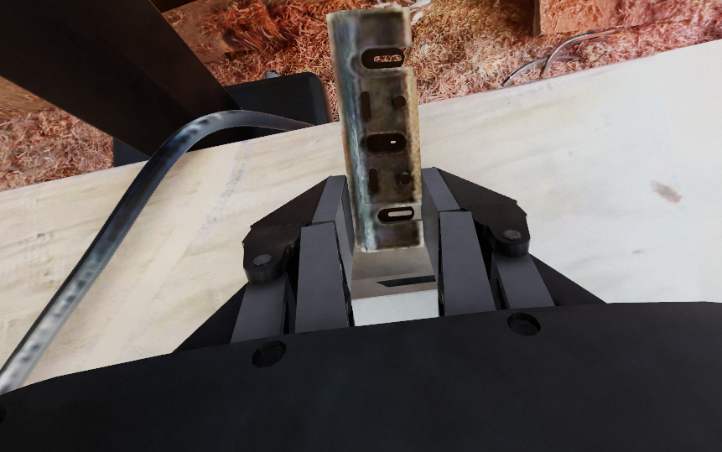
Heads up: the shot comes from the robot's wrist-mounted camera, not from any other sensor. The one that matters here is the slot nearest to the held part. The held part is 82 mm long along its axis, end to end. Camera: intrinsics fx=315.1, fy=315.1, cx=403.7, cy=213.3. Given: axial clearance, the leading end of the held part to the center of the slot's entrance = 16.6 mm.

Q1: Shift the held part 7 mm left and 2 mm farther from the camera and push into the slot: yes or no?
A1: No. That move goes the wrong way. Shift the held part 7 mm right and 2 mm farther from the camera. Then guide it straight in.
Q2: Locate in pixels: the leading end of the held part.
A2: (390, 249)
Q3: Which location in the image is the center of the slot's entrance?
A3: (410, 280)
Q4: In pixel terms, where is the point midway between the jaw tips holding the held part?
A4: (385, 205)
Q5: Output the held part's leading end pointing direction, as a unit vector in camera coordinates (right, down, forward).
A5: [0.07, 0.95, 0.31]
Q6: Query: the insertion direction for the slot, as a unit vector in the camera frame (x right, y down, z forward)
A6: [0.08, 0.94, 0.34]
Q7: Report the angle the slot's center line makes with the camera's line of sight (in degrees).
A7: 58
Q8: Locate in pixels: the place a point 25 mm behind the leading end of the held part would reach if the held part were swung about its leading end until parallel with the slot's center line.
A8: (383, 187)
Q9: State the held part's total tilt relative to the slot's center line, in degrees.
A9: 1
